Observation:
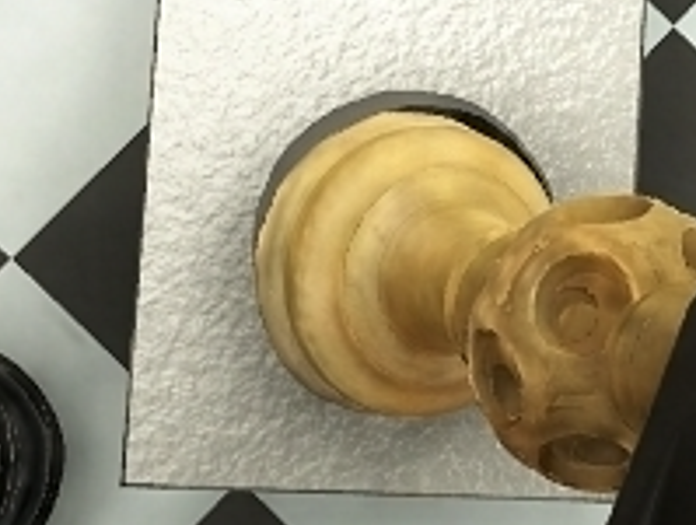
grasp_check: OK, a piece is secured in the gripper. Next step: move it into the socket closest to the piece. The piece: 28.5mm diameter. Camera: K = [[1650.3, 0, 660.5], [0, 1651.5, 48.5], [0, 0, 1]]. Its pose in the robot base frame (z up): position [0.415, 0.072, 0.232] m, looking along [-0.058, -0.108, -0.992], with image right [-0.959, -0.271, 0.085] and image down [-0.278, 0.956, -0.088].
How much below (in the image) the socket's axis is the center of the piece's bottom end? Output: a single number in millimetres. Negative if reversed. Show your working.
Leading end at (396, 261), socket at (405, 241)
Gap along the axis ≈ 7.0 mm
Pushed straight in, it lands at (402, 258)
Its miss has a component of 16.8 px toward the bottom of the picture
Scale that way ≈ 10.09 px/mm
Offset = 16.8 / 10.09 = 1.7 mm
=> 1.7

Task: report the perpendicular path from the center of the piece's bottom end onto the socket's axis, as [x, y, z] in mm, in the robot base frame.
[0.2, -1.7, 0.0]

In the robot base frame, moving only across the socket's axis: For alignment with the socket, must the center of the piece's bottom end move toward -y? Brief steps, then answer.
Move to the right ≈ 0.3 mm, along [-0.96, -0.27, 0.00]
Move toward the bottom of the picture ≈ -1.7 mm, along [-0.27, 0.96, 0.00]
y: 0.3 × -0.27 + -1.7 × 0.96 = -1.7 mm
=> yes

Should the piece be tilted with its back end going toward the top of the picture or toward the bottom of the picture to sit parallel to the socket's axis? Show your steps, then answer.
Leading end at (396, 261)
30 mm back along its center line: (540, 307)
If it were straight, that would be at (368, 276)
The difference has a component of 34.0 px toward the bottom of the picture
At about 12.81 px/mm, that's 34.0 / 12.81 = 2.7 mm
Its back end leans asin(2.7 / 30) = 5° that way, so its leading end points toward the top of the picture
=> up

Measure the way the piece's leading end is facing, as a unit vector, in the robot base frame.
[0.45, 0.04, -0.89]

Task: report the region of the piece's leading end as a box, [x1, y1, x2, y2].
[252, 112, 530, 411]

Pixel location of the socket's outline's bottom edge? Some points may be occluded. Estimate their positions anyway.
(403, 398)
